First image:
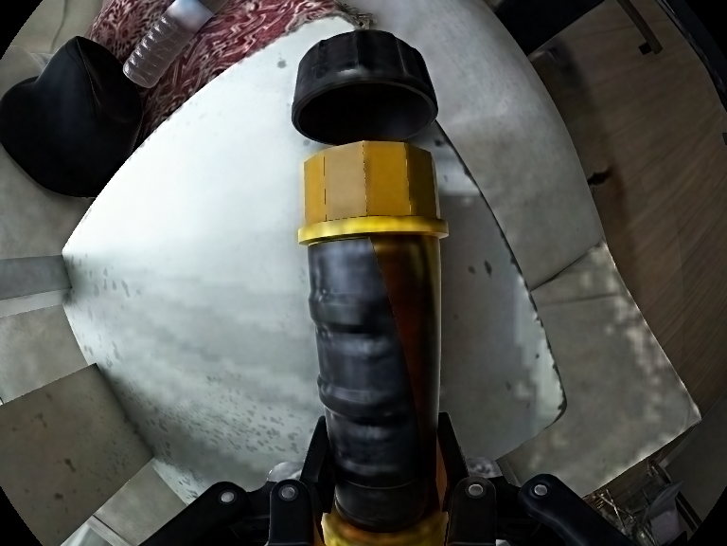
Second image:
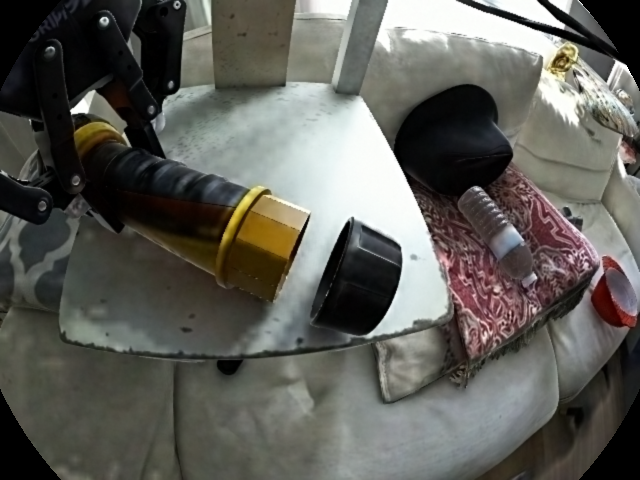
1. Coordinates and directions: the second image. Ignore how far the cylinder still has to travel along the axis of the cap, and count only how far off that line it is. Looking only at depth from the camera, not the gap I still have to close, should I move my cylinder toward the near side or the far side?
Toward the near side.
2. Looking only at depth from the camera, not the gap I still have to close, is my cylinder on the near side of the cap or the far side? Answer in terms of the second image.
It's on the far side.
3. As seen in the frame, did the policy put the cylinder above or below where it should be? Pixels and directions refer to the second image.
Below
